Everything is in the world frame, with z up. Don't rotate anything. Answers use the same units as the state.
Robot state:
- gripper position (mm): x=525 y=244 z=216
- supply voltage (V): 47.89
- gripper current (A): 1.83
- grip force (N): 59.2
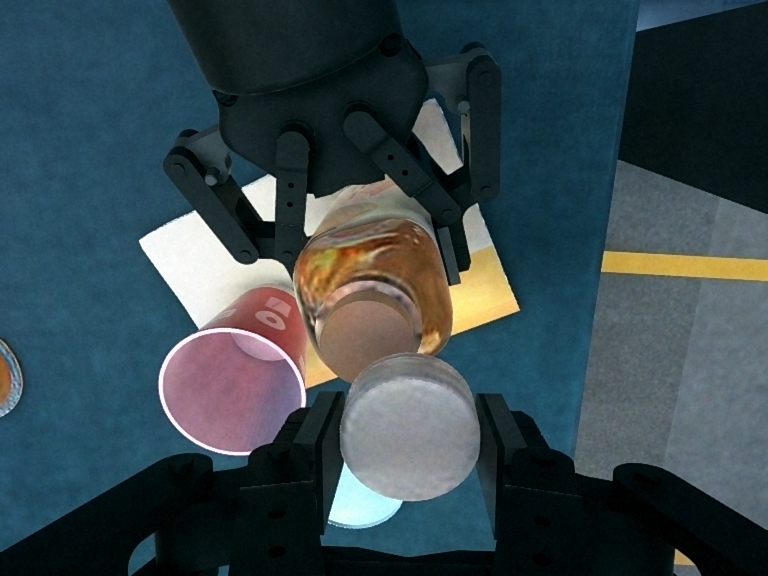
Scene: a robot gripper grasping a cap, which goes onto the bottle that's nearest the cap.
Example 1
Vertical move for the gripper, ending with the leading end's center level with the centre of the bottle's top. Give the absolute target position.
x=525 y=244 z=192
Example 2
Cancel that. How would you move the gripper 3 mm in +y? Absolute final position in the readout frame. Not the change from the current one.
x=525 y=247 z=216
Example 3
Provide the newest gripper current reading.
1.83 A
